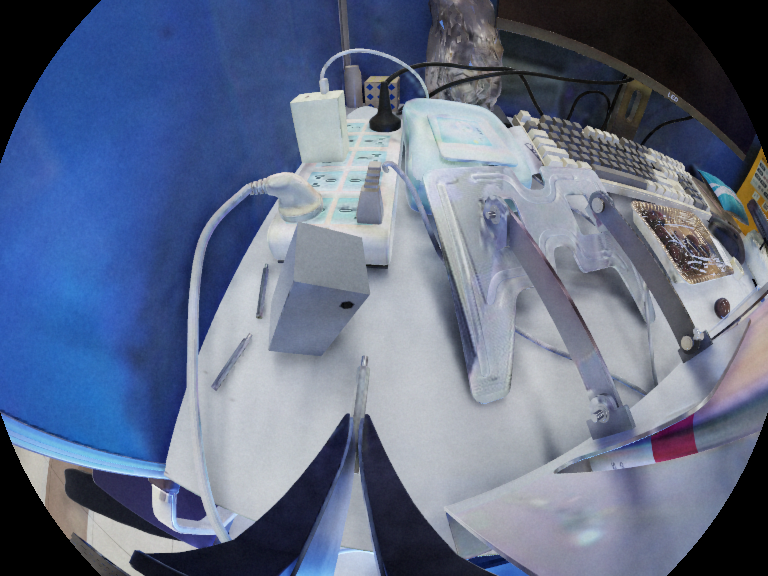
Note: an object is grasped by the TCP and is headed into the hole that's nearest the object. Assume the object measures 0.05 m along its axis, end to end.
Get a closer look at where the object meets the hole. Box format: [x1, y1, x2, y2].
[270, 290, 450, 470]
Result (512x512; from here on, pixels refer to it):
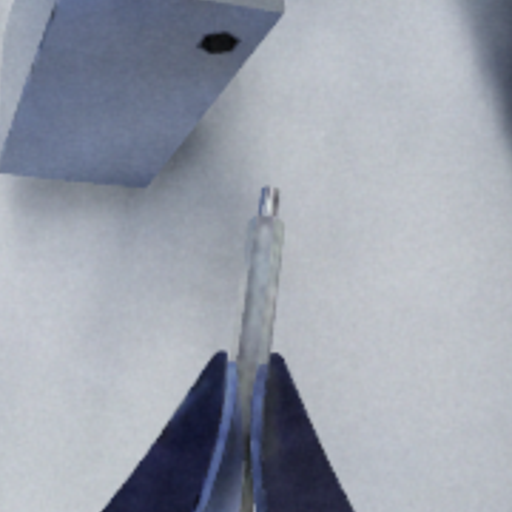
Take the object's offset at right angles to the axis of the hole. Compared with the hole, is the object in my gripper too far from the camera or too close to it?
It's too far from the camera.
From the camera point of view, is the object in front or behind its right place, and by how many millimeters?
Behind, 5 mm
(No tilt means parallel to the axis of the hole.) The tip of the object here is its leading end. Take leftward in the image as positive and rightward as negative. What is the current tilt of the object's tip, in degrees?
-13°
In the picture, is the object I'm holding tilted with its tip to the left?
No
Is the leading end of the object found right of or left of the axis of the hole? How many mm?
right, 5 mm
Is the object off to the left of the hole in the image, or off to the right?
It's off to the right.
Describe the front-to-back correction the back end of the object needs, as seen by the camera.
Leaning away from the camera
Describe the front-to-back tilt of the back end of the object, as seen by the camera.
Leaning toward the camera
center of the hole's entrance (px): (218, 43)
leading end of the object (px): (271, 190)
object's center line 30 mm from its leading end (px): (247, 380)
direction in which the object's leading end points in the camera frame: [0.08, -0.73, 0.68]
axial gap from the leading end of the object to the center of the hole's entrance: 24 mm
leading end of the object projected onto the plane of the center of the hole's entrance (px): (253, 55)
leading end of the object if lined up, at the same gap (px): (233, 182)
